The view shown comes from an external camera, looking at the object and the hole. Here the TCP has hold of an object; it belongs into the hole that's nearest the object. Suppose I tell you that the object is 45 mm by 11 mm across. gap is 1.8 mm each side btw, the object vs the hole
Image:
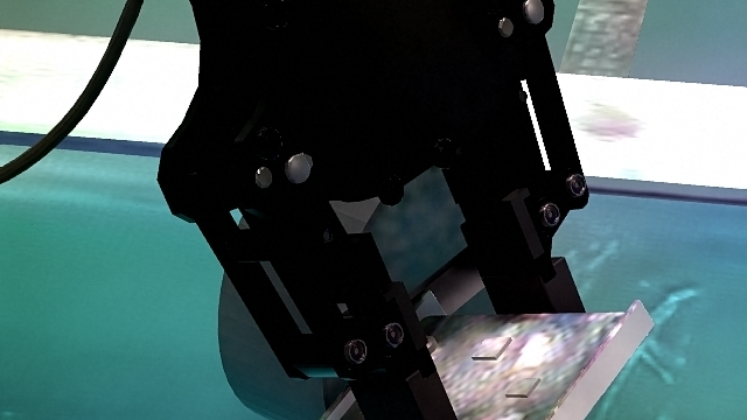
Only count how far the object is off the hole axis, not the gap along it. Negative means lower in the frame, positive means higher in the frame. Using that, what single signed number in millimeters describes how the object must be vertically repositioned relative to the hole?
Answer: +20 mm
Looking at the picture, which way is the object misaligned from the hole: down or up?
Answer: Down
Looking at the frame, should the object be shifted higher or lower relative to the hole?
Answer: Higher
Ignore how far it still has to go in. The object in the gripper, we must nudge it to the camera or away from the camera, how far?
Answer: Away from the camera, 16 mm.
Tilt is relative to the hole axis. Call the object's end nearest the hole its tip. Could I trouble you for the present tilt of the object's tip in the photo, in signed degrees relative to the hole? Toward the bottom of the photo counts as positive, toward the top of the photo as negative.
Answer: +16°
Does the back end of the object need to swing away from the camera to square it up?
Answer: Yes
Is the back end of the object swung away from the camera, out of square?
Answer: No
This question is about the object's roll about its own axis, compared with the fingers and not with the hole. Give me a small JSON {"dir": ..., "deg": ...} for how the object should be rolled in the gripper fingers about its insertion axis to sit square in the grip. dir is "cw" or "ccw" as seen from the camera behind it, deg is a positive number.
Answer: {"dir": "cw", "deg": 13}
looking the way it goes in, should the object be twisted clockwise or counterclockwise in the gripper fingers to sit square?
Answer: clockwise
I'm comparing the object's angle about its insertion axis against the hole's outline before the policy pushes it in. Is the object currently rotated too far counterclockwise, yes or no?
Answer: Yes.
